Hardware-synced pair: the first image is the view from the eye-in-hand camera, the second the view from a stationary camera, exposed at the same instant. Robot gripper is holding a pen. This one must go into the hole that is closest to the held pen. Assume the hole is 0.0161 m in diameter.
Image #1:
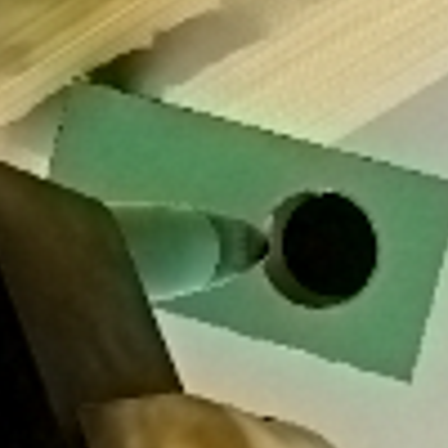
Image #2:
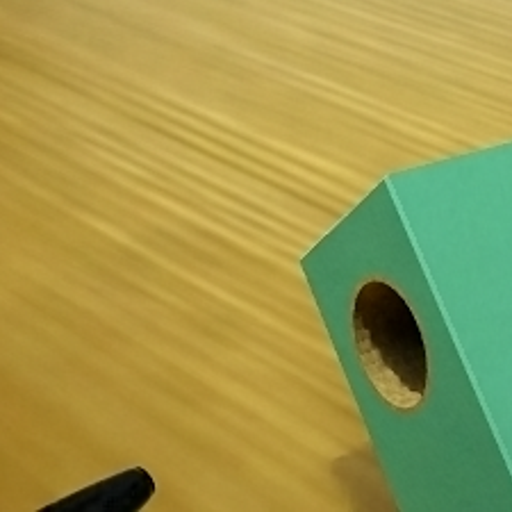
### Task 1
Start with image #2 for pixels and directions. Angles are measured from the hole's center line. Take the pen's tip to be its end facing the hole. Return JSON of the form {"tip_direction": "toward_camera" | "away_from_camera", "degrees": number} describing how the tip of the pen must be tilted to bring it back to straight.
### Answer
{"tip_direction": "toward_camera", "degrees": 7}

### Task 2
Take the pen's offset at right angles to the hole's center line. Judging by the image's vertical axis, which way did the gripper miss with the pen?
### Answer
Down

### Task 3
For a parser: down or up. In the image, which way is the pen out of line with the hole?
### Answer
down

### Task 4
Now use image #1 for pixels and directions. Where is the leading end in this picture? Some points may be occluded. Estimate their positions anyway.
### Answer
(257, 244)

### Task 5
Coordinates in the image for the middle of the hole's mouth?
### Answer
(318, 249)

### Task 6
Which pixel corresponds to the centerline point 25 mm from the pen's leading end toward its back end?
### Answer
(169, 250)

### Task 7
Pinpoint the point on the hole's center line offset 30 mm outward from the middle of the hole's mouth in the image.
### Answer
(298, 254)

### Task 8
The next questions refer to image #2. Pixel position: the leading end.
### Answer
(148, 478)

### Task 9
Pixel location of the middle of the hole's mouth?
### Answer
(388, 344)

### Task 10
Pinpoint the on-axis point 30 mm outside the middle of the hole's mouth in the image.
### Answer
(159, 426)

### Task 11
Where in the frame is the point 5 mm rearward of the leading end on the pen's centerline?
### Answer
(109, 505)

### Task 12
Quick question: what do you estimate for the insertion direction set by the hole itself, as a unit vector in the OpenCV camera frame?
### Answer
[0.75, -0.17, 0.64]

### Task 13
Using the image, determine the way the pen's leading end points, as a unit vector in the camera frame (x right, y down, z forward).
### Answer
[0.58, -0.35, 0.73]

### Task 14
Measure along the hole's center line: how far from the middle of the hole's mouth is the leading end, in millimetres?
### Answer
33.0 mm

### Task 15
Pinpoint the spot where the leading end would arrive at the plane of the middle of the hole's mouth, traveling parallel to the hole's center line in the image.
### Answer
(404, 380)

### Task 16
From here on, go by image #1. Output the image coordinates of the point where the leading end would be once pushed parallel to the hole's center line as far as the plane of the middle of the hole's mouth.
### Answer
(284, 239)
